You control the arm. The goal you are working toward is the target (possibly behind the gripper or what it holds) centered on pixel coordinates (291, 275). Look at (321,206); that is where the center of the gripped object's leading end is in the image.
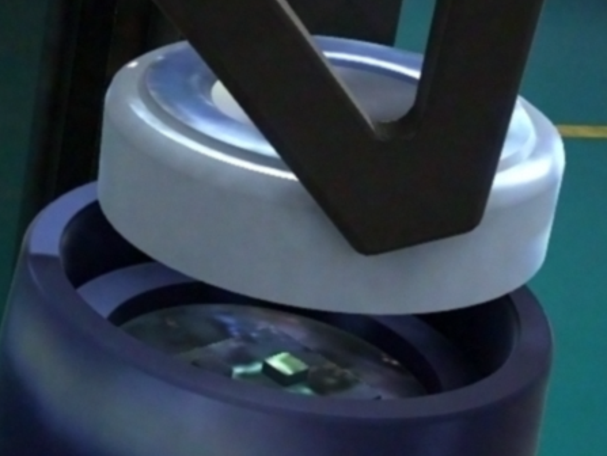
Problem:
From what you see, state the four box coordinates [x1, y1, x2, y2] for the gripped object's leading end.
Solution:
[98, 122, 545, 314]
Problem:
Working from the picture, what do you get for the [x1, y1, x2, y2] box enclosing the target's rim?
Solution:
[64, 179, 520, 395]
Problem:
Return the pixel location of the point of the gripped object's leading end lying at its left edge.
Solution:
(102,172)
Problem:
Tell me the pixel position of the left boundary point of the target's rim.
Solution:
(65,226)
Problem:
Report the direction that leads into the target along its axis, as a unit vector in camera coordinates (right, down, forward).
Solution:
[-0.18, 0.90, 0.39]
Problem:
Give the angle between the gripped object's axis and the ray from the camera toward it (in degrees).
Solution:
67 degrees
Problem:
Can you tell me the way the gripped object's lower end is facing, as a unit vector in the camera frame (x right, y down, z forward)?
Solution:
[-0.11, 0.91, 0.41]
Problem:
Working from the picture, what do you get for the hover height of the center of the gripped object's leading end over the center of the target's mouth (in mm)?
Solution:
9.5 mm
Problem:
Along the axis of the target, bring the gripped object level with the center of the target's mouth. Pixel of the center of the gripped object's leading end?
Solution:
(308,269)
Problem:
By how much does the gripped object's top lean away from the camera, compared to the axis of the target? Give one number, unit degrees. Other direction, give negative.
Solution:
-1
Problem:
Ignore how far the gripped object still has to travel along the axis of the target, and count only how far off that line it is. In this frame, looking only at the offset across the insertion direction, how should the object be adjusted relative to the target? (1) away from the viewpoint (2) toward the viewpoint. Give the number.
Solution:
2
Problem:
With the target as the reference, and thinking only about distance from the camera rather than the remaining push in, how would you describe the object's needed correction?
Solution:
Closer to the camera
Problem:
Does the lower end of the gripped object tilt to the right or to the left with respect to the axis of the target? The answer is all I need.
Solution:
Right
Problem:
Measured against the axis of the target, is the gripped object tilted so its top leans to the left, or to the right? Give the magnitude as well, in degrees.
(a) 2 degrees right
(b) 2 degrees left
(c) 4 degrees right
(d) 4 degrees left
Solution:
d
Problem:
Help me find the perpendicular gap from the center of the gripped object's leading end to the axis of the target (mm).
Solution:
3.7 mm
